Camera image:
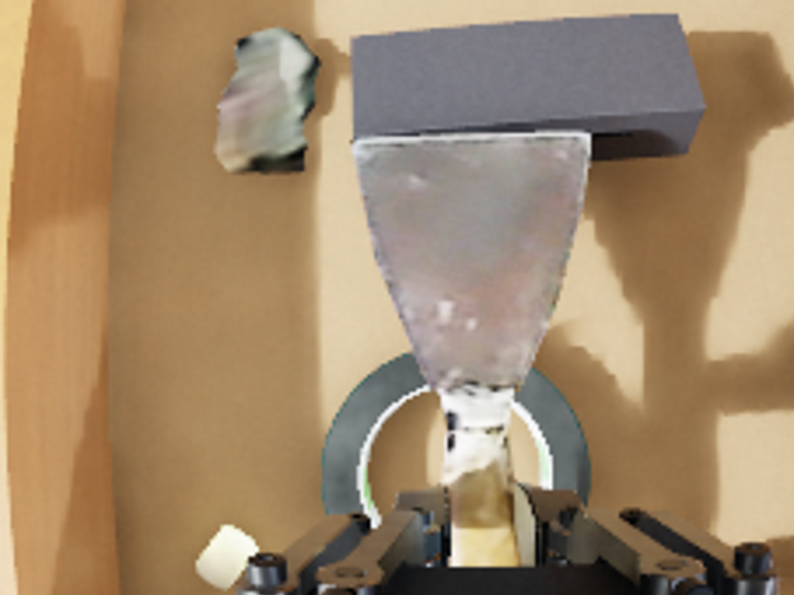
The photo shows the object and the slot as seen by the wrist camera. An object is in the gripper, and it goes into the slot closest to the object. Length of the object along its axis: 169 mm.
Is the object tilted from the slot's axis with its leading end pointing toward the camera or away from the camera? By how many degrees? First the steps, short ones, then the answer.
If it were straight, the object would be seen about 58° from end-on
It's seen about 73° from end-on
Its rear end leans 73 - 58 = 15° away from the camera, so its leading end points toward the camera
Answer: Toward, 15°
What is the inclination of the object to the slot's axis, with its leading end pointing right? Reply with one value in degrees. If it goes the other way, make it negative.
+4
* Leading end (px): (470, 133)
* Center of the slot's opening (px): (521, 140)
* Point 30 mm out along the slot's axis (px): (532, 218)
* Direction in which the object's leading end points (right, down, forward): [-0.03, -0.99, 0.15]
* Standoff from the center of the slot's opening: 10.9 mm
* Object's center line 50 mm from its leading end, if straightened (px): (486, 285)
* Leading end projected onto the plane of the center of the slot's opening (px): (467, 104)
